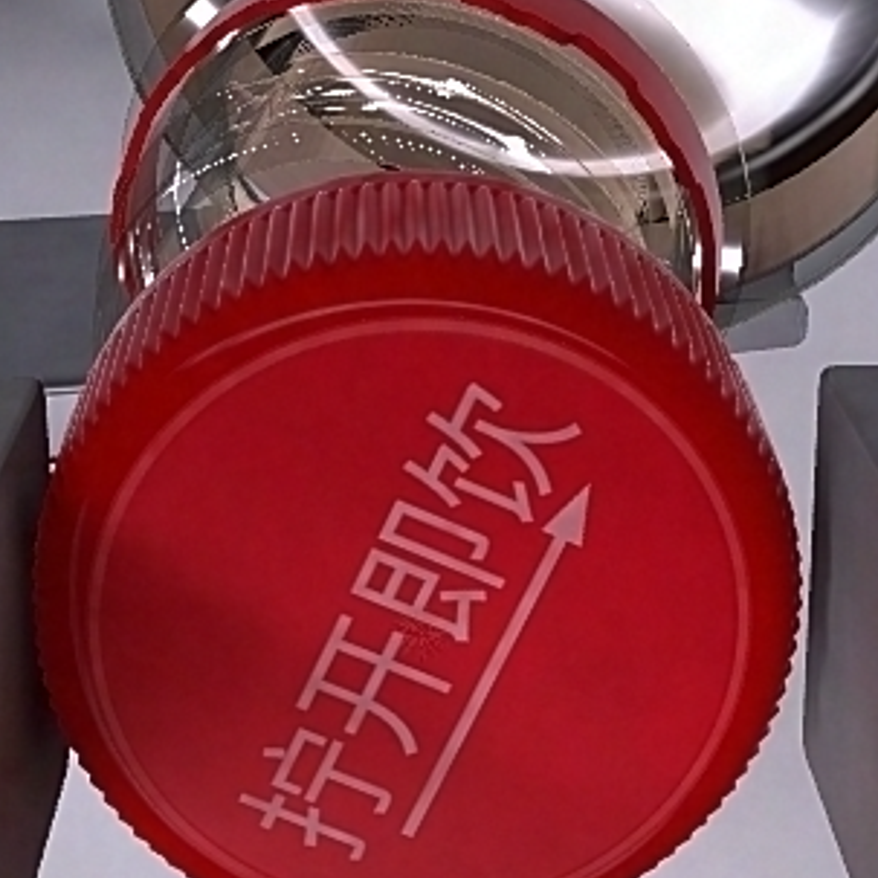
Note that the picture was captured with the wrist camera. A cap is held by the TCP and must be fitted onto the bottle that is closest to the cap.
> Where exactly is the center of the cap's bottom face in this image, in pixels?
[416, 501]

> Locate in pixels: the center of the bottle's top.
[360, 386]

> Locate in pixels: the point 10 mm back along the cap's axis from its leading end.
[419, 602]

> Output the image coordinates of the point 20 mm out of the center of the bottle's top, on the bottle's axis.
[245, 666]

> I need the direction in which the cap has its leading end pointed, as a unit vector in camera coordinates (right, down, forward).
[-0.04, -0.30, 0.95]

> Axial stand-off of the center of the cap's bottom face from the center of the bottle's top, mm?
4 mm

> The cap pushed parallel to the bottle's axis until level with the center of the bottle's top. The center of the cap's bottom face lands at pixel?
[434, 446]

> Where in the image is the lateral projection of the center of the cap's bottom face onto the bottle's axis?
[338, 439]

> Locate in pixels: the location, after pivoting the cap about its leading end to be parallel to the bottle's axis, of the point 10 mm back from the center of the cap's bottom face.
[368, 644]

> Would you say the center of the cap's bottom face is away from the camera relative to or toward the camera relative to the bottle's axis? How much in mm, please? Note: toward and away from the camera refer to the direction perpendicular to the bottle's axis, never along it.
2 mm away

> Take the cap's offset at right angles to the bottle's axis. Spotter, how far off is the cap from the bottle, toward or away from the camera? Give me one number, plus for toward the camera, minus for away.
-2 mm

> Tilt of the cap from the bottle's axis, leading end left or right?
Left

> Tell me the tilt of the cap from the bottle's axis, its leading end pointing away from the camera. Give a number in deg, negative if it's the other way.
14

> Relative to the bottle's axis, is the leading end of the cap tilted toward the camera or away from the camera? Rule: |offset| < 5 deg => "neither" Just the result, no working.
Away

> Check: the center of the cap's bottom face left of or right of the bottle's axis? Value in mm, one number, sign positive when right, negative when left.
4

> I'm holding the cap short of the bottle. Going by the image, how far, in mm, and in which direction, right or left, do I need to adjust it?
4 mm, left

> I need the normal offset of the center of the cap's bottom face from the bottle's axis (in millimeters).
4
